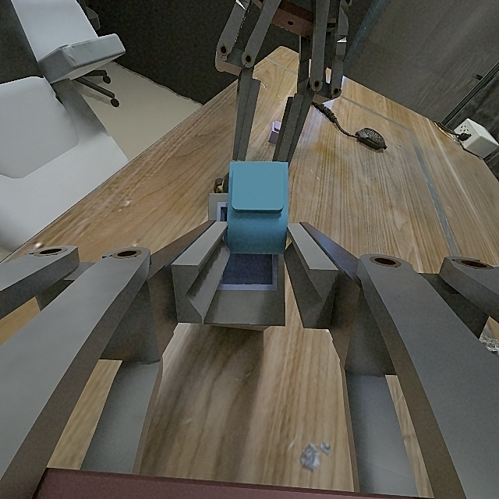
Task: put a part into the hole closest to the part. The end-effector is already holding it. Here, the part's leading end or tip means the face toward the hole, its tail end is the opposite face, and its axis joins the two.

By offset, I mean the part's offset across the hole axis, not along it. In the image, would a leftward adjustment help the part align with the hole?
Yes

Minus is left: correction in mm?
-7.7 mm

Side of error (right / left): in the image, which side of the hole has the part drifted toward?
Right

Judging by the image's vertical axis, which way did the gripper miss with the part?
Up
